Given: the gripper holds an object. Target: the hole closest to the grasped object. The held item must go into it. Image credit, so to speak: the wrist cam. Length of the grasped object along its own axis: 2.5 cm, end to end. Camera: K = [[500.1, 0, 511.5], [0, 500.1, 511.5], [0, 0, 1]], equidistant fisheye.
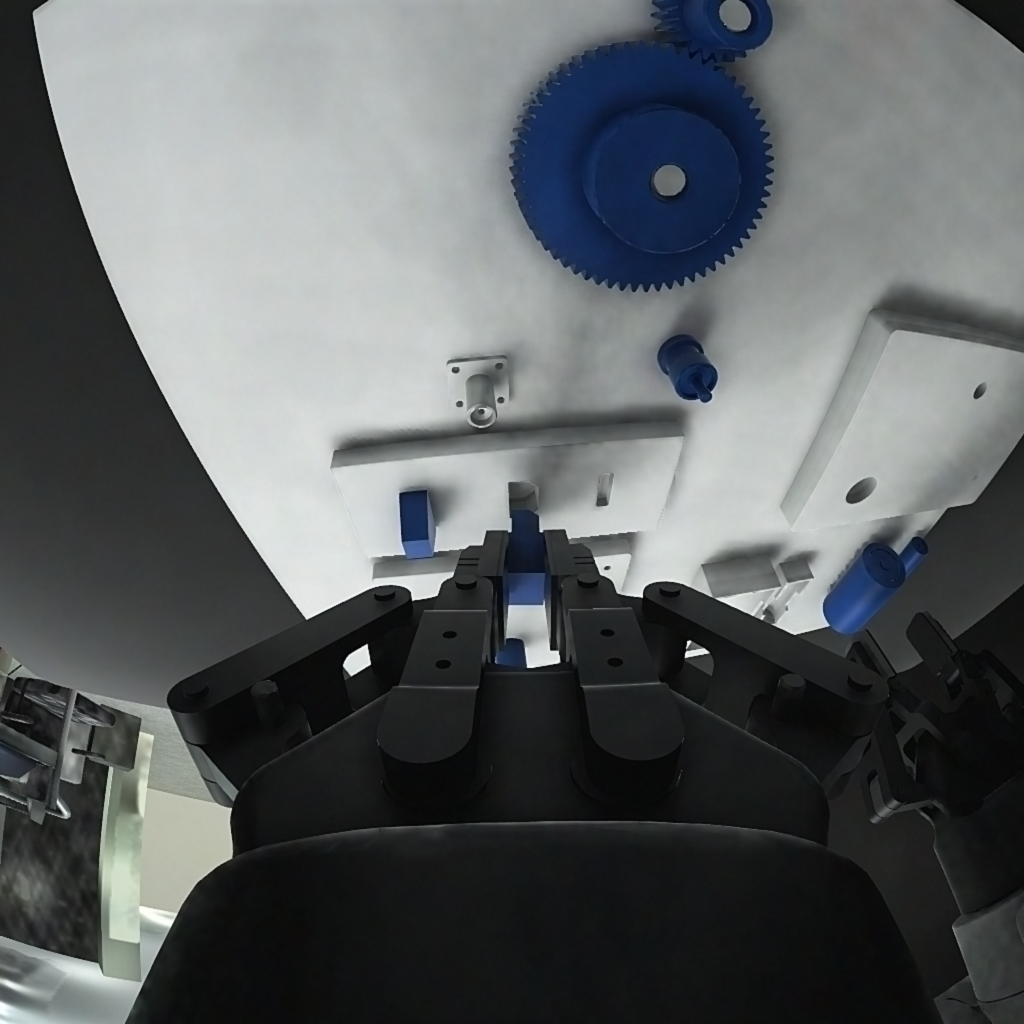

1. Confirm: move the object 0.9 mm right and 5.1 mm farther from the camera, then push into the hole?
Not yet. That move goes the wrong way. Tilt the object's tail end 6° right, pivoting on its leading end. Move the object 0.9 mm right and 5.1 mm closer to the camera. Then guide it straight in.
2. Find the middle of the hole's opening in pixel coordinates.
(523, 500)
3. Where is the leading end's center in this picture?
(525, 525)
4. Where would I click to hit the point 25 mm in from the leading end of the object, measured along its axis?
(526, 589)
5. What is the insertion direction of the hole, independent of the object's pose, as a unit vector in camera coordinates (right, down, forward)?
[-0.10, -0.76, 0.64]
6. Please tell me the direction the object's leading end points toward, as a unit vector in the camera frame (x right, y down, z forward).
[0.00, -0.79, 0.62]
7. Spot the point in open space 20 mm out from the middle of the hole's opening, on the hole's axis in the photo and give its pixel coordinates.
(531, 546)
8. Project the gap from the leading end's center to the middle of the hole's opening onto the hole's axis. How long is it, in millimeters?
7.3 mm
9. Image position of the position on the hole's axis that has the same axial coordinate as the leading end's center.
(526, 516)
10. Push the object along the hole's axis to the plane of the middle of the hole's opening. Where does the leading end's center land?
(522, 509)
